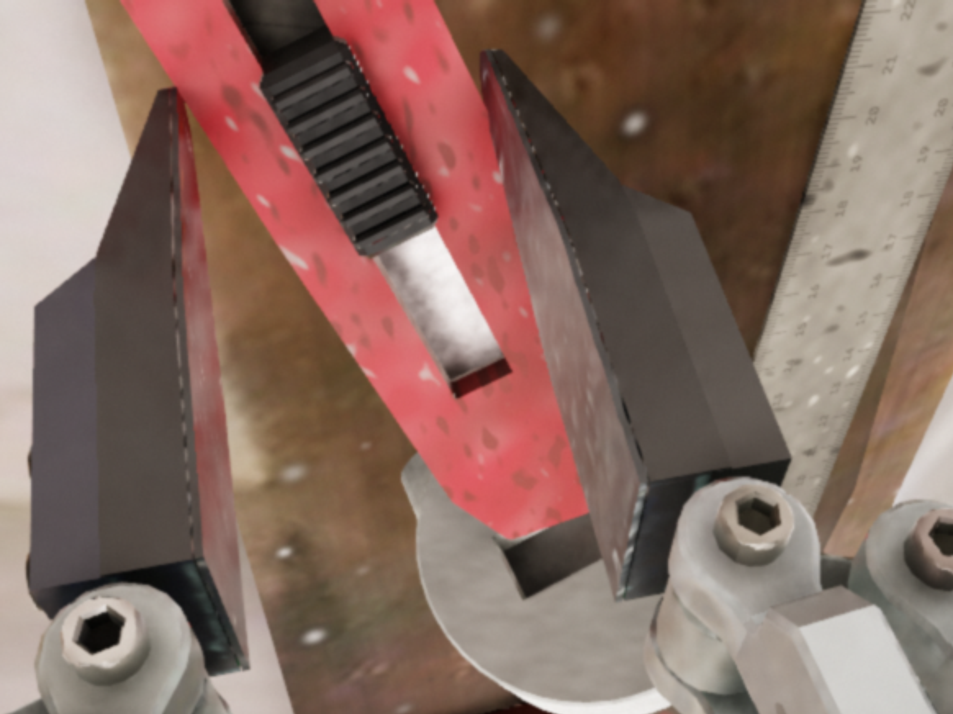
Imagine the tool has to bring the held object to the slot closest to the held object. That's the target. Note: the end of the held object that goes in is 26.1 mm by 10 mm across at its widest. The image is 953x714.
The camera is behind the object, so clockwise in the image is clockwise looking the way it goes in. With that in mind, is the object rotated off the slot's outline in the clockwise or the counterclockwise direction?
It's rotated off in the clockwise direction.
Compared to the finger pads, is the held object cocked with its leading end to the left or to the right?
Right
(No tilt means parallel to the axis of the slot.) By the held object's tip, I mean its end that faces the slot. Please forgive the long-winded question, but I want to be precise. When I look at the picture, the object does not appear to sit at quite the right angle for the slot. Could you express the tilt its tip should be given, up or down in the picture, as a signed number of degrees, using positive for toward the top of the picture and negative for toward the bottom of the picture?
+27°
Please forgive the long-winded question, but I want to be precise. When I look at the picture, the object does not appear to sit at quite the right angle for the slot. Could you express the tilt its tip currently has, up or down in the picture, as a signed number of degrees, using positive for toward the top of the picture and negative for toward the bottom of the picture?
-27°
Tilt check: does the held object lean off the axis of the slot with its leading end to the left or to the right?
Right
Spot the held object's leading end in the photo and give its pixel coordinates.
(571, 496)
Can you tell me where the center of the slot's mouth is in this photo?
(583, 527)
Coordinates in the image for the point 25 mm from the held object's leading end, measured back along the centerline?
(504, 371)
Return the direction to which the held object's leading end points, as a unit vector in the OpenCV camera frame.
[0.38, 0.70, 0.60]
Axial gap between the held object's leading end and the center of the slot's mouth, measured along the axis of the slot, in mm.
Unclear from nearly end-on: roughly 16 to 36 mm. A look from the side would help.
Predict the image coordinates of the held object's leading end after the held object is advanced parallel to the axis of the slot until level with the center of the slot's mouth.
(586, 528)
